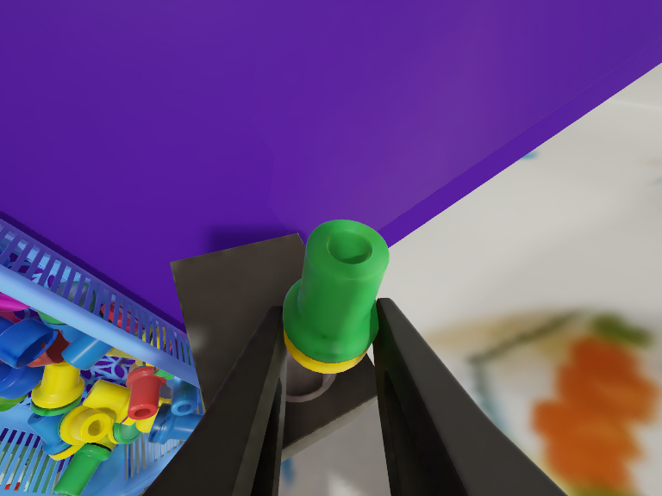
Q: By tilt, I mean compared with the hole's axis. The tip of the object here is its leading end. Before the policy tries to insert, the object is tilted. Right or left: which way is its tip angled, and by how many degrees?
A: Right, 4 degrees
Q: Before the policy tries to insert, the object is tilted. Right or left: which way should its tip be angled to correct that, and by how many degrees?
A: Left, 4 degrees
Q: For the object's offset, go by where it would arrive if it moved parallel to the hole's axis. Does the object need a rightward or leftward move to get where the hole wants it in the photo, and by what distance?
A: Leftward, 5.2 mm
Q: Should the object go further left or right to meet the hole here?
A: left
